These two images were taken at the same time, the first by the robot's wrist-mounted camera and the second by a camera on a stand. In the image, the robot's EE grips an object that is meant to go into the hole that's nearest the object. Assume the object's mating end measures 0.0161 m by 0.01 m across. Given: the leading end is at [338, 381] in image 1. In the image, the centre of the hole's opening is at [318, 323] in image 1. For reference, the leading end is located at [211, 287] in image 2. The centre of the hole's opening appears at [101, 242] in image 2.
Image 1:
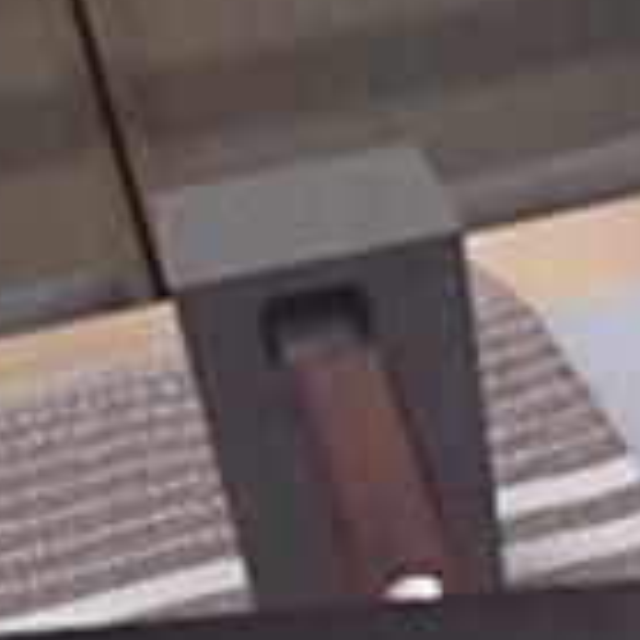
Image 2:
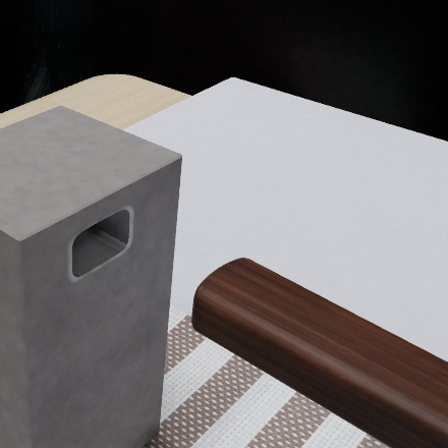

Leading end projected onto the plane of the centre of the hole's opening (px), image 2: [100, 227]
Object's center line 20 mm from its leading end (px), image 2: [310, 343]
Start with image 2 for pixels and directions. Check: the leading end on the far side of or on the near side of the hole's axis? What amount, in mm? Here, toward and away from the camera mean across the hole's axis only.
Near side, 3.2 mm
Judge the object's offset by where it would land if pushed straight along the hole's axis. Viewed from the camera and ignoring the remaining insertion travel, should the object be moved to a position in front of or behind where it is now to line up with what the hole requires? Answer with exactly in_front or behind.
behind
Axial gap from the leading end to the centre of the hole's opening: 28.3 mm
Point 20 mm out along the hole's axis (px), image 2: [176, 284]
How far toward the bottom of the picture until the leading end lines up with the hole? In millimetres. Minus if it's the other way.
2.6
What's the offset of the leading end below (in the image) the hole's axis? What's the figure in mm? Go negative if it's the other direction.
-2.6
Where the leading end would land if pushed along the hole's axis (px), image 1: [310, 301]
